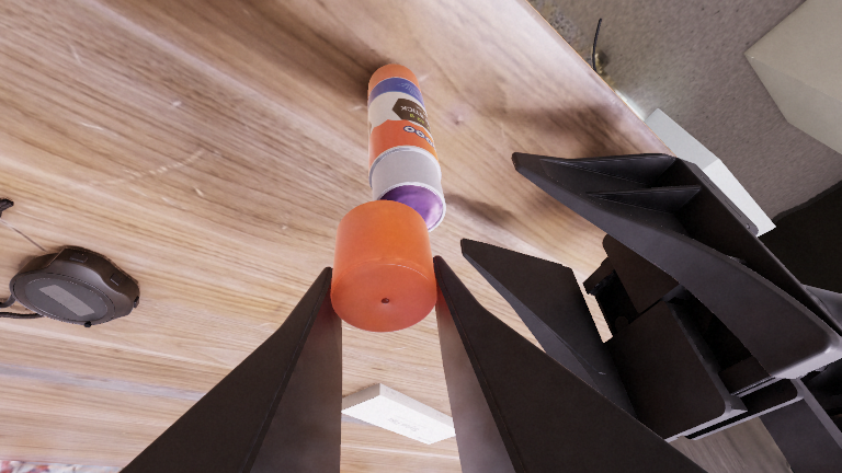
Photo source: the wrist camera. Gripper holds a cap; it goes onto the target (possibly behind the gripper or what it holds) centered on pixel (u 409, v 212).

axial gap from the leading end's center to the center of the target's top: 15.5 mm
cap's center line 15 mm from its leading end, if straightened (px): (384, 277)
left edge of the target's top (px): (372, 215)
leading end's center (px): (382, 238)
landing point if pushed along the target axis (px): (381, 205)
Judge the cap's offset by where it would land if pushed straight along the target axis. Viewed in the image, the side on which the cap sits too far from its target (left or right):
Left
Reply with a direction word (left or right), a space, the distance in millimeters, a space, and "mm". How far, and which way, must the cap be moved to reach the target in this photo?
right 9.1 mm
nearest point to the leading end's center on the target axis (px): (414, 245)
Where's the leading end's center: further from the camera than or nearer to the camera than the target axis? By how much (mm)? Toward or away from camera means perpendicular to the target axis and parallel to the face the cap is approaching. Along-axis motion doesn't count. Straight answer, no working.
4.1 mm nearer
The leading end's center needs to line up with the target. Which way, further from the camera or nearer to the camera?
further
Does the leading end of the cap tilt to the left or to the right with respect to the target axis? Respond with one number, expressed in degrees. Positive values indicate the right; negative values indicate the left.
0
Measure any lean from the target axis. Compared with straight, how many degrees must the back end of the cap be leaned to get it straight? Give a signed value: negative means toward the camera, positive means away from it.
+6°
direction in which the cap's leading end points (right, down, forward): [-0.10, -0.62, 0.78]
